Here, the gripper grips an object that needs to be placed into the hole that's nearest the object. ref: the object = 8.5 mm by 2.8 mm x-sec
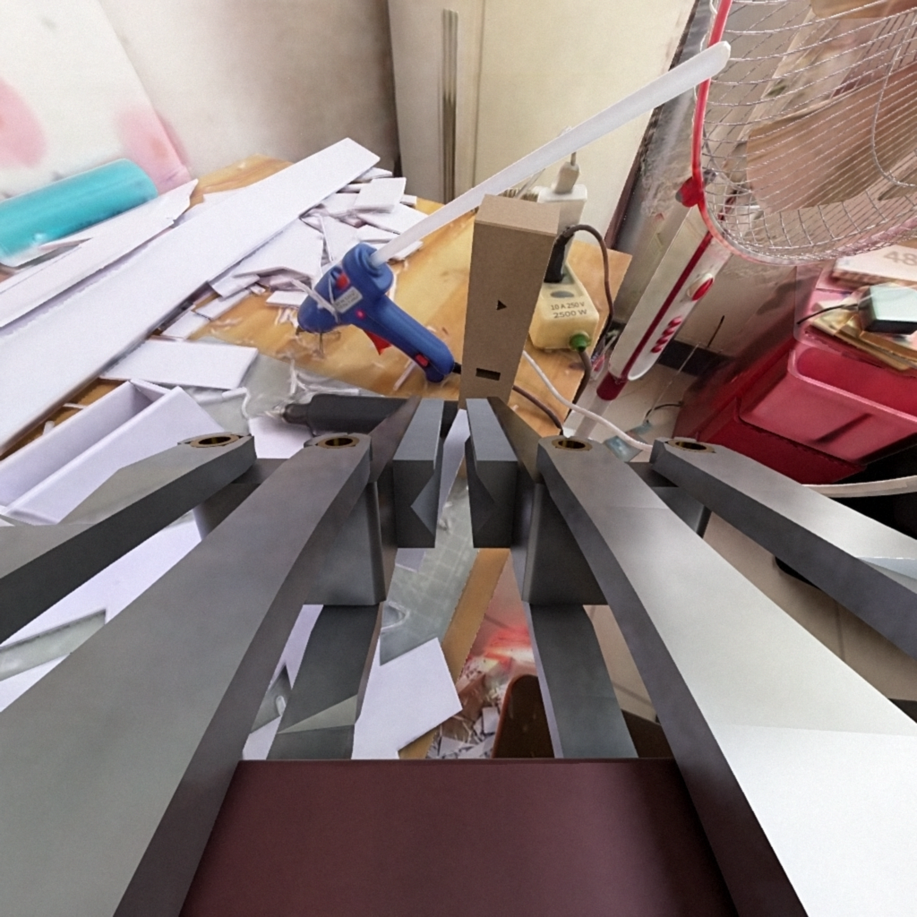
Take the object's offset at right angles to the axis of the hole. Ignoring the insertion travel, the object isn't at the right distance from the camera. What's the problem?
It's too far from the camera.

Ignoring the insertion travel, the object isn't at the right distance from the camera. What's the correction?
Bring it closer to the camera.

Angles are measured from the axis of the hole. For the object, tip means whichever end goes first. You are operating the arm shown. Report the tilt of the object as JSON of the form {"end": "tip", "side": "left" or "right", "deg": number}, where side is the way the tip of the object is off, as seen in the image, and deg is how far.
{"end": "tip", "side": "right", "deg": 6}

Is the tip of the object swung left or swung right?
It's swung right.

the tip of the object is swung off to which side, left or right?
right

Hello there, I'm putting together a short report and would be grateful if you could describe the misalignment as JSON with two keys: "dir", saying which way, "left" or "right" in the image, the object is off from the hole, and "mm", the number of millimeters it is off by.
{"dir": "left", "mm": 3.5}

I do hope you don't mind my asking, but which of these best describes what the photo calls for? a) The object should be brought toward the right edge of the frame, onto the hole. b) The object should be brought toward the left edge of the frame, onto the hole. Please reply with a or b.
a

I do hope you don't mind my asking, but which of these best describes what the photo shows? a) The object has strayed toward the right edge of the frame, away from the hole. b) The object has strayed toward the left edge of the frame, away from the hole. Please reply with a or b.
b

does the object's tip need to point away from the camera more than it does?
no
